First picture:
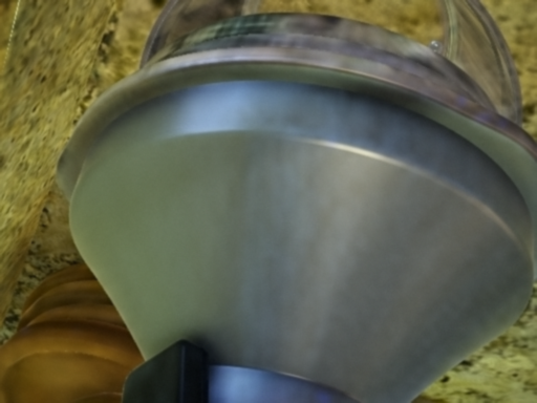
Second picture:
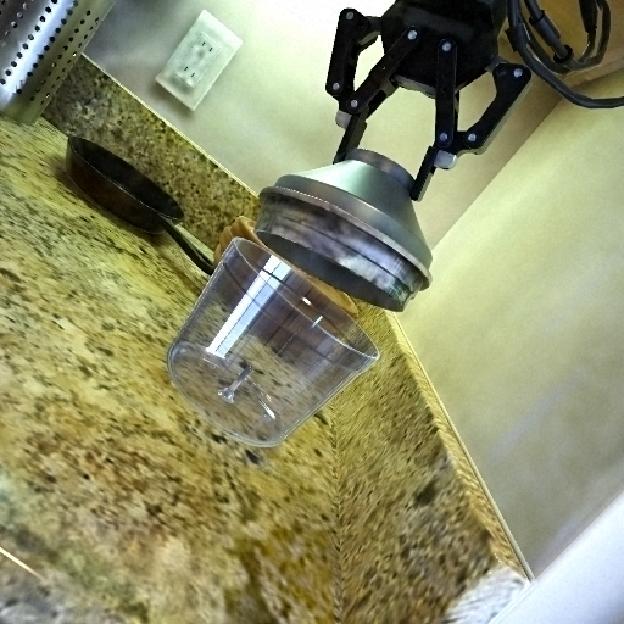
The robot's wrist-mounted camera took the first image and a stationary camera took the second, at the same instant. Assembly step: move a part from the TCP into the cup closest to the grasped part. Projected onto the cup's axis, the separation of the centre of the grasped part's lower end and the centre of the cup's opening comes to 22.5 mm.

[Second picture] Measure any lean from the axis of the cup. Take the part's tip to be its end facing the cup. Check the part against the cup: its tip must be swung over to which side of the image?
Left
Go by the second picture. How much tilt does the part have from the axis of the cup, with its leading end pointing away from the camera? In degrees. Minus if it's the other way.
-15
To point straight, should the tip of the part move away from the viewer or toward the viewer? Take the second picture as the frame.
away
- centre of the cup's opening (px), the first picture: (315, 138)
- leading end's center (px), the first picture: (307, 171)
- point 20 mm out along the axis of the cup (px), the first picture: (307, 167)
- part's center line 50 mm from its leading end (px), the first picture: (282, 312)
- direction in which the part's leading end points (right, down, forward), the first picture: [0.18, -0.80, 0.57]
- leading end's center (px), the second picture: (327, 272)
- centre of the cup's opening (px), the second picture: (308, 296)
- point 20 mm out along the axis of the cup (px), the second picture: (325, 275)
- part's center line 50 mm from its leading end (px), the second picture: (359, 212)
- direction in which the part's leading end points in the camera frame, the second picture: [-0.47, 0.88, -0.07]
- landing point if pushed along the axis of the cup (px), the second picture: (307, 296)
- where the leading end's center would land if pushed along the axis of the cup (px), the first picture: (317, 137)
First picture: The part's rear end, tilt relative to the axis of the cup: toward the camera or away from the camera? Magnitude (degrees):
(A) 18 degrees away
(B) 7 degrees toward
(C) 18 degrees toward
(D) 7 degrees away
A
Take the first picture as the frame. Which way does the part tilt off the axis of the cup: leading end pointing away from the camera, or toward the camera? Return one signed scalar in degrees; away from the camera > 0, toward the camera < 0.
-18
